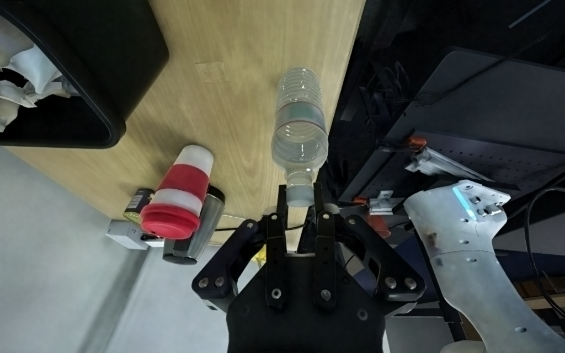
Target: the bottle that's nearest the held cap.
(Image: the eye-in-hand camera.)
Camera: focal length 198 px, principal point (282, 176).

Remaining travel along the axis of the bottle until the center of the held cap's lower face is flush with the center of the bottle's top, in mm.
15.6 mm
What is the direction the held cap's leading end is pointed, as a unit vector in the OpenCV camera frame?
[0.00, -0.91, 0.42]
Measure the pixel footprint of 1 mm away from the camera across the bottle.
0.6
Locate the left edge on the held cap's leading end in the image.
(284, 191)
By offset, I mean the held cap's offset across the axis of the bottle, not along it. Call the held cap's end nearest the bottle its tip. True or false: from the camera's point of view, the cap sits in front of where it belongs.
True
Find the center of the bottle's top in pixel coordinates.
(299, 179)
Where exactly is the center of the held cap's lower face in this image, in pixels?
(299, 190)
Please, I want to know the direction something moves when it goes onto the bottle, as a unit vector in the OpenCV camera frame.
[0.05, -0.79, 0.61]
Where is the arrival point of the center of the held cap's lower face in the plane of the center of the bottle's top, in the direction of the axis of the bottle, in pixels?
(299, 177)
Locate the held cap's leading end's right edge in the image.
(315, 190)
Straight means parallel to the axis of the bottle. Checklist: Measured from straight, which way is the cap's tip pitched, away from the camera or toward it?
The tip is pitched 13° toward the camera.
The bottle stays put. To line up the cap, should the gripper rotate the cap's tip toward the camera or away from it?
Rotate the tip 13° away from the camera.
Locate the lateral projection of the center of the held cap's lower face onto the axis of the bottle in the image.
(299, 192)
